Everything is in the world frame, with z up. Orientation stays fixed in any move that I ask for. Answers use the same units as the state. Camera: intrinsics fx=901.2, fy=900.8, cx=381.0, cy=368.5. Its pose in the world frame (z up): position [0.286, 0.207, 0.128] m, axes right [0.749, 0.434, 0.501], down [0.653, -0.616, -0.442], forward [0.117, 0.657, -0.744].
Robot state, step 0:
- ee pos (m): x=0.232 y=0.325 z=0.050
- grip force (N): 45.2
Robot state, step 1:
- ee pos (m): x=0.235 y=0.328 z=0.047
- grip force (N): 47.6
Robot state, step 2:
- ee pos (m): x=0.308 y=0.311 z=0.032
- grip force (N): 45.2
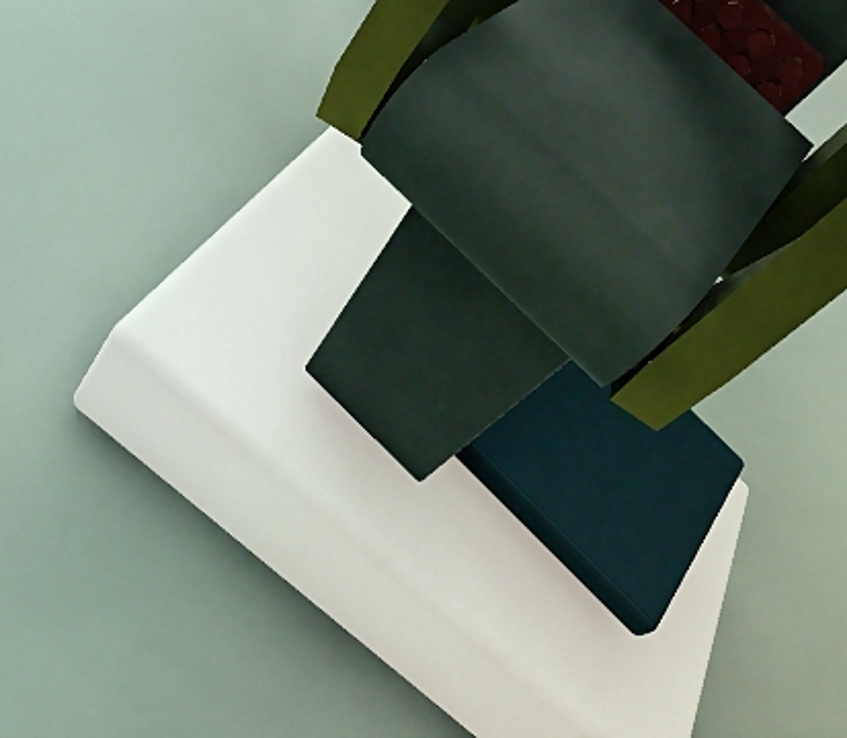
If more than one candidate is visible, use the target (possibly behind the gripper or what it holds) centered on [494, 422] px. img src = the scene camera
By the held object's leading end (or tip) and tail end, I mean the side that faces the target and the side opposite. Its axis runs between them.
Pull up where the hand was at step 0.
x=0.232 y=0.325 z=0.050

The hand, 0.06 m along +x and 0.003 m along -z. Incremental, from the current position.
x=0.060 y=0.000 z=-0.003
